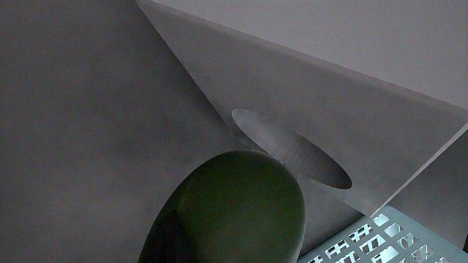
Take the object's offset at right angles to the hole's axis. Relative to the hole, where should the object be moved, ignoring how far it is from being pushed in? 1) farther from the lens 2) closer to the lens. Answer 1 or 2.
2
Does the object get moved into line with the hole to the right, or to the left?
right
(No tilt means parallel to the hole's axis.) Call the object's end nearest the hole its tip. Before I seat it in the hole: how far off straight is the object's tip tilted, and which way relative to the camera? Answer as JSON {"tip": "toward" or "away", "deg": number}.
{"tip": "toward", "deg": 5}
